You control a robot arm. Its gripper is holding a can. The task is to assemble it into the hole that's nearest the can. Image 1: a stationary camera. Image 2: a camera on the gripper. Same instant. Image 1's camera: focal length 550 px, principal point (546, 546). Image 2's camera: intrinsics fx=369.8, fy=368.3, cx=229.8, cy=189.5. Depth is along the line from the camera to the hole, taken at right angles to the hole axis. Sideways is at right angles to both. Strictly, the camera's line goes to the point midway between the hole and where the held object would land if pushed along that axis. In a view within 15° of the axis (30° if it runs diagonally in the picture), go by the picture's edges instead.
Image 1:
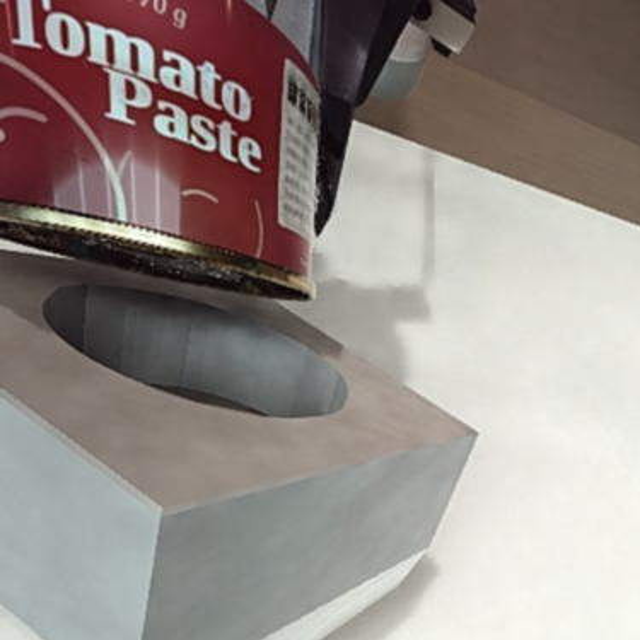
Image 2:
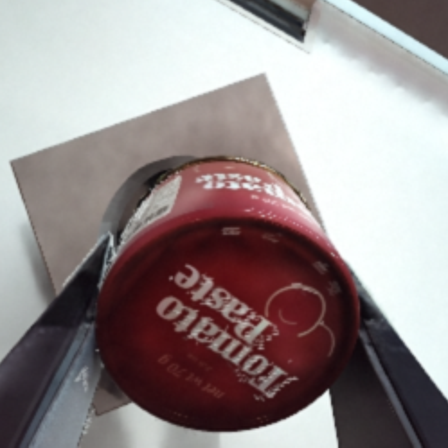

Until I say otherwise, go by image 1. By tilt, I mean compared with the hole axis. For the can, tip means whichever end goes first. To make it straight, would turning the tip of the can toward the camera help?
No
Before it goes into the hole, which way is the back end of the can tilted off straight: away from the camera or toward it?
The back end is tilted 21° away from the camera.
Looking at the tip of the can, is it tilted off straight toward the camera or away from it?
Toward
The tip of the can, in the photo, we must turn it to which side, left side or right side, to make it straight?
left
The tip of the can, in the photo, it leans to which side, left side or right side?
right
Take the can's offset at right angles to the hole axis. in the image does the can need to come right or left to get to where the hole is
right
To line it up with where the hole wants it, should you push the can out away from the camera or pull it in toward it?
Push out
